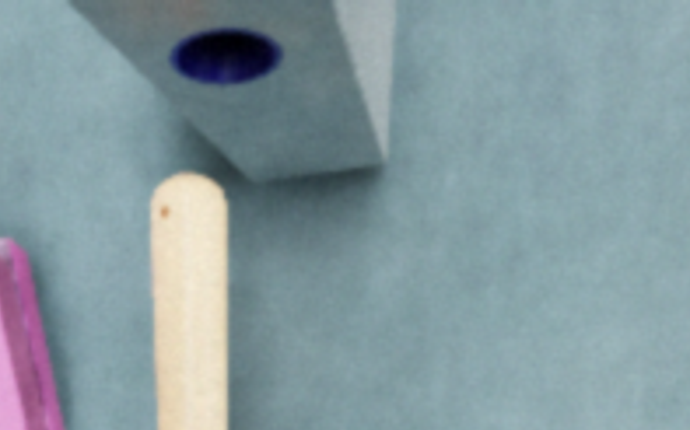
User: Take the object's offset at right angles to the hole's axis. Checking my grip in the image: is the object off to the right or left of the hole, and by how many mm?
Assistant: Left, 7.7 mm

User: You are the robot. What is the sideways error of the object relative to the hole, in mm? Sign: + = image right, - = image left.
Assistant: -7.7 mm

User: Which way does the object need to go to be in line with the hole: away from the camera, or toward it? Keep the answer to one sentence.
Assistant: It needs to go away from the camera.

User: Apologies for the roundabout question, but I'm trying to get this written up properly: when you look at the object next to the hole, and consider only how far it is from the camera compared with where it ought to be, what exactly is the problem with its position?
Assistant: It's too close to the camera
